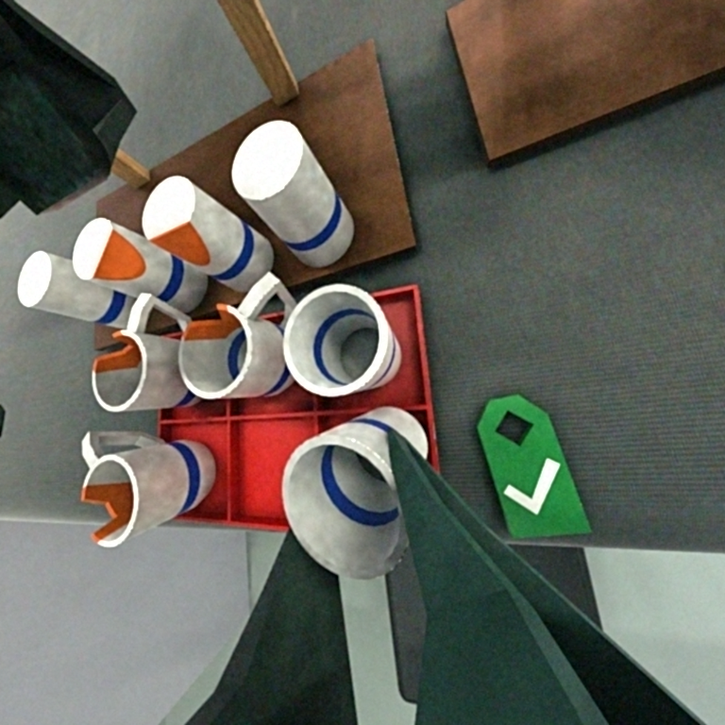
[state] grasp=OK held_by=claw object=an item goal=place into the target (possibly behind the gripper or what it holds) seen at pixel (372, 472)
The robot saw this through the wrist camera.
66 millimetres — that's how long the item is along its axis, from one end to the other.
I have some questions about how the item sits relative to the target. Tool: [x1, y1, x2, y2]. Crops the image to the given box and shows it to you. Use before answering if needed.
[210, 270, 580, 640]
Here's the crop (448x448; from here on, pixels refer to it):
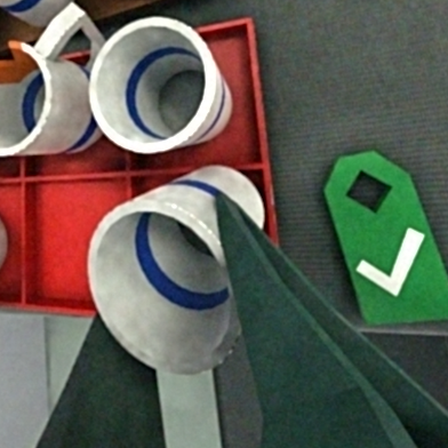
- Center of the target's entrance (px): [197, 244]
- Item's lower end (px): [219, 209]
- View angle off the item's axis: 26.4 deg
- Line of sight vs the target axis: 23.6 deg
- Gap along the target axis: 5.5 mm
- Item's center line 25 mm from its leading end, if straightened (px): [208, 221]
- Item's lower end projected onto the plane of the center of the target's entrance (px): [221, 206]
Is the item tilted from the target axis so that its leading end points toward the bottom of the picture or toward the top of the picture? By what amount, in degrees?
8.1 deg up
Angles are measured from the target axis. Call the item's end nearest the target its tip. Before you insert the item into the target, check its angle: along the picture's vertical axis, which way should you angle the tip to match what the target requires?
Down
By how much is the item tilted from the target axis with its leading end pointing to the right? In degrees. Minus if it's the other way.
5.9
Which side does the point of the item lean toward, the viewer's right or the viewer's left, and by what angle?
The viewer's right, 5.9°
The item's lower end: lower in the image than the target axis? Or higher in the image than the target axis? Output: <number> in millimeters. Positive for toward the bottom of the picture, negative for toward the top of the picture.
-20.4
